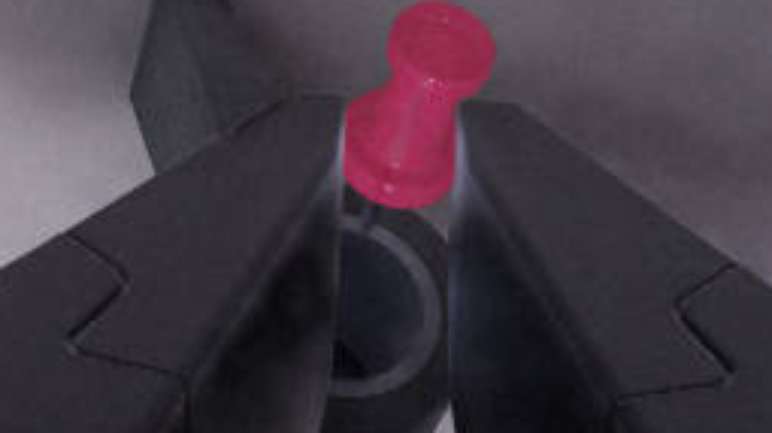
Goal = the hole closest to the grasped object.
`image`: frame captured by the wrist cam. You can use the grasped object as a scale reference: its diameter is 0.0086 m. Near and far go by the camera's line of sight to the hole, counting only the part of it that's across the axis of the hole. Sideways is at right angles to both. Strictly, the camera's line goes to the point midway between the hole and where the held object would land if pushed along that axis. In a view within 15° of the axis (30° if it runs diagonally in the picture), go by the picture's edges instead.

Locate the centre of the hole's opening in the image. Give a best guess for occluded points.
(339,301)

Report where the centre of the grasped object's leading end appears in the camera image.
(358,241)

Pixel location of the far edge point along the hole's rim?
(368,236)

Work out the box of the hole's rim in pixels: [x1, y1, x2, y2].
[254, 227, 422, 379]

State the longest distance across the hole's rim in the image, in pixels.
174

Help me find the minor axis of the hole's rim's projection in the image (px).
146

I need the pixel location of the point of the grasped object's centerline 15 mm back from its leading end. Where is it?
(411,118)

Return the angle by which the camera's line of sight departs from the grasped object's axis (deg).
35

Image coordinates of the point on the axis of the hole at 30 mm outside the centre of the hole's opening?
(458,41)

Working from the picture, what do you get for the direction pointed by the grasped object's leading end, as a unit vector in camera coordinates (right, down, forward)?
[-0.24, 0.63, 0.74]

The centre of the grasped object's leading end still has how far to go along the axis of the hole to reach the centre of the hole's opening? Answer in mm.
1 mm

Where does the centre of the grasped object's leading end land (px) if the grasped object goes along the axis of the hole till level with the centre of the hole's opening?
(355,250)

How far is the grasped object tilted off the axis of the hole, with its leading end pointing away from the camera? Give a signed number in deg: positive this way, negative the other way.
0

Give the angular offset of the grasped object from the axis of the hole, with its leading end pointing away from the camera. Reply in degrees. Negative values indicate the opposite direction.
0

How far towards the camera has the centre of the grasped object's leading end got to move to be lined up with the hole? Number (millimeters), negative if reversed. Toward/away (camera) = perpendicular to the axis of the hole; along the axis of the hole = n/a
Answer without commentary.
5

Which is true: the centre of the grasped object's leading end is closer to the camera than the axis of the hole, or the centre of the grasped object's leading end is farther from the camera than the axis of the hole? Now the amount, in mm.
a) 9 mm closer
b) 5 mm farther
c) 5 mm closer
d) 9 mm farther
b

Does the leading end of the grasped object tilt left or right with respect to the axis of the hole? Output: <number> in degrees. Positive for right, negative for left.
1

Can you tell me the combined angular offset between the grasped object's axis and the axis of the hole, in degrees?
1
